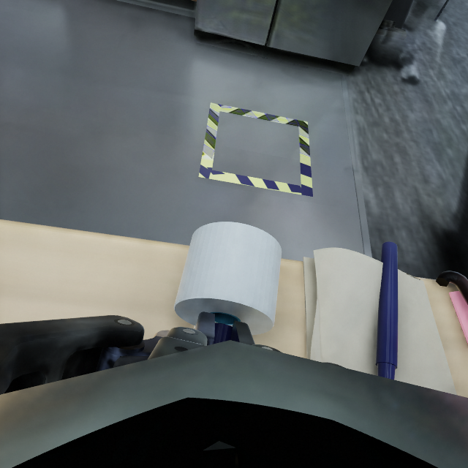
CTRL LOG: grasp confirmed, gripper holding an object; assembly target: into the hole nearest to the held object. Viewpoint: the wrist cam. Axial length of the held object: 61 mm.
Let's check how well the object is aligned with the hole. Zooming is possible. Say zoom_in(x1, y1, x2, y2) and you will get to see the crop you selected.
zoom_in(180, 280, 280, 380)
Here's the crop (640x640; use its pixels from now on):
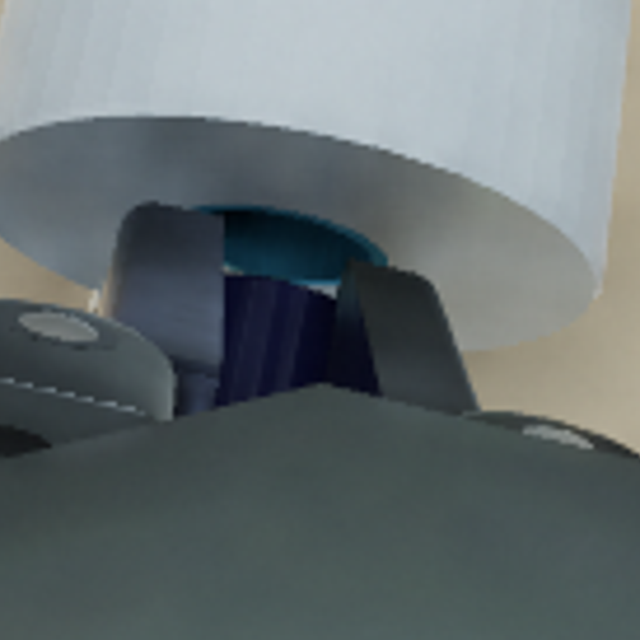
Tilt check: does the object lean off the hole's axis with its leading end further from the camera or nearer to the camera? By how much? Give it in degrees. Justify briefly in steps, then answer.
If it were straight, the object would be seen about 73° from end-on
It's seen about 74° from end-on
Its back end leans 74 - 73 = 1° further from the camera, so its leading end points nearer to the camera
So: Nearer, 1°
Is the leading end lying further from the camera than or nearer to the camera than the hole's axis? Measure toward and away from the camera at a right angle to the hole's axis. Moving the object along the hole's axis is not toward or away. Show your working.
Leading end at (268, 301), hole at (278, 246)
Gap along the axis ≈ 4.8 mm
Pushed straight in, it lands at (280, 232)
Its miss has a component of 14.3 px nearer to the camera
Scale that way ≈ 4.88 px/mm
Offset = 14.3 / 4.88 = 2.9 mm
So: Nearer
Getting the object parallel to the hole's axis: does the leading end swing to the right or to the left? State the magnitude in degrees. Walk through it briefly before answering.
Leading end at (268, 301)
10 mm back along its center line: (240, 453)
If it were straight, that would be at (241, 452)
The difference has a component of 0.3 px to the left
At about 15.54 px/mm, that's 0.3 / 15.54 = 0.0 mm
Its back end leans asin(0.0 / 10) = 0° that way
So: 0°
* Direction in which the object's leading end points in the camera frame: [0.16, -0.85, 0.50]
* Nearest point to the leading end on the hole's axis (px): (265, 314)
